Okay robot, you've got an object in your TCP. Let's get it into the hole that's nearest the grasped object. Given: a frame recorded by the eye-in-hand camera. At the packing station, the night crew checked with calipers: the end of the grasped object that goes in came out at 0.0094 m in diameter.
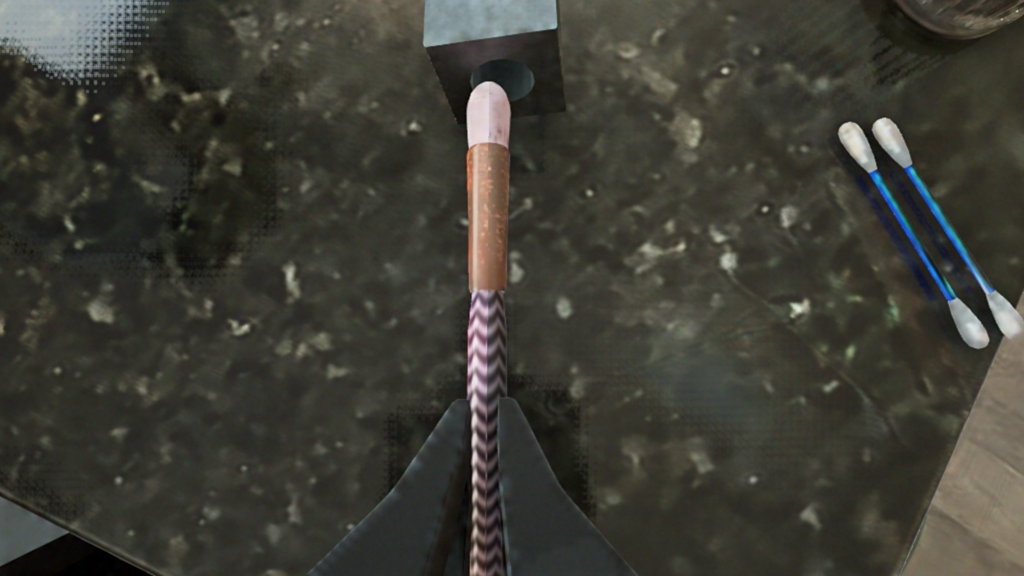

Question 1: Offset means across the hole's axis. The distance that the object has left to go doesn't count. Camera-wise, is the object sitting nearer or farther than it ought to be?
nearer
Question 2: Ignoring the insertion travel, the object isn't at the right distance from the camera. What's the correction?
Move it farther from the camera.
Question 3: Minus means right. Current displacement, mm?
3.0 mm
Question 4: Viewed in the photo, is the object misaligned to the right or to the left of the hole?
Left
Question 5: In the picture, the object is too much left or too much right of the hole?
Too much left
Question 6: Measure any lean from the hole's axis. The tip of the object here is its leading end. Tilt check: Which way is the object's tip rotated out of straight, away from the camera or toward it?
The tip is rotated 10° toward the camera.
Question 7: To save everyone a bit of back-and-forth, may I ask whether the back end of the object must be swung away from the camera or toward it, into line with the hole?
Toward
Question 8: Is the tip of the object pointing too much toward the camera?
Yes
